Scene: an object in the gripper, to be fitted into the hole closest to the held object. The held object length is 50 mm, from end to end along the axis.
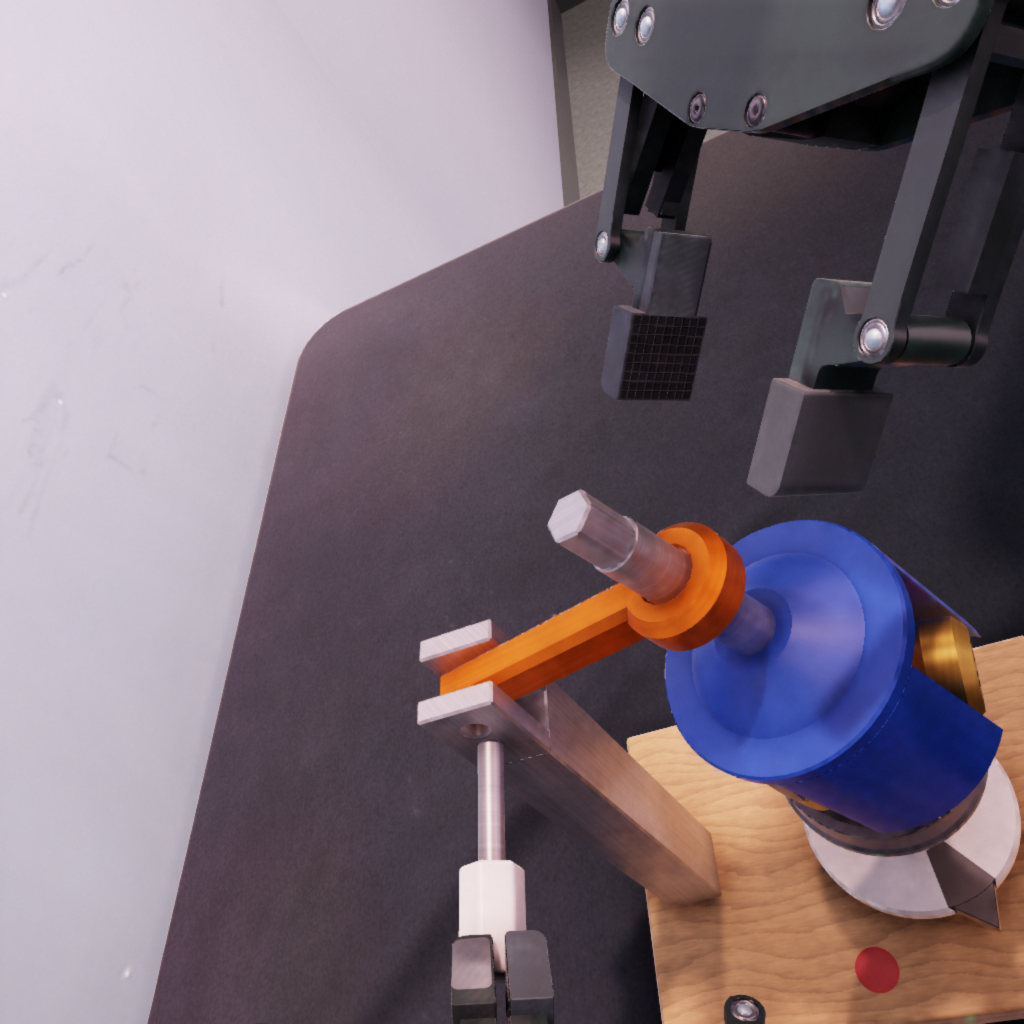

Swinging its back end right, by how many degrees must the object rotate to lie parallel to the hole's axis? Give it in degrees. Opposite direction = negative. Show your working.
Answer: Leading end at (490, 742)
30 mm back along its center line: (492, 876)
If it were straight, that would be at (492, 873)
The difference has a component of 0.2 px left
At about 4.64 px/mm, that's 0.2 / 4.64 = 0.0 mm
Its back end leans asin(0.0 / 30) = 0° that way
So: 0

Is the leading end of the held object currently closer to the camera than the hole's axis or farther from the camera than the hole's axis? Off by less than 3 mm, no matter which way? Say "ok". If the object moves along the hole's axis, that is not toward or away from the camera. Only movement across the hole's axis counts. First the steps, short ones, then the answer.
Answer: Leading end at (490, 742), hole at (475, 730)
Gap along the axis ≈ 1.1 mm
Pushed straight in, it lands at (490, 738)
Its miss has a component of 7.8 px farther from the camera
Scale that way ≈ 1.91 px/mm
Offset = 7.8 / 1.91 = 4.1 mm
So: farther

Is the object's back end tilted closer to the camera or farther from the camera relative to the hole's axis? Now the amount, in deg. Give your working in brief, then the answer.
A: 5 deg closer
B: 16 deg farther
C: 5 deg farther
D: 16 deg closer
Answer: Leading end at (490, 742)
30 mm back along its center line: (492, 876)
If it were straight, that would be at (492, 873)
The difference has a component of 3.6 px farther from the camera
At about 1.52 px/mm, that's 3.6 / 1.52 = 2.4 mm
Its back end leans asin(2.4 / 30) = 5° that way, so its leading end points closer to the camera
So: C

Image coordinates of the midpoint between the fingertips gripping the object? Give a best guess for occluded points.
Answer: (498, 962)

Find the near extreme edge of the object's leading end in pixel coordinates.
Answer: (490, 737)

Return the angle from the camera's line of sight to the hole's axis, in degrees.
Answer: 64

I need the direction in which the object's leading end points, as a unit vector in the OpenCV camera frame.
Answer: [-0.03, -0.82, 0.58]

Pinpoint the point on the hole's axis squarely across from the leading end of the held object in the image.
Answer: (475, 734)

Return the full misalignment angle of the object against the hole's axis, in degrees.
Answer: 4
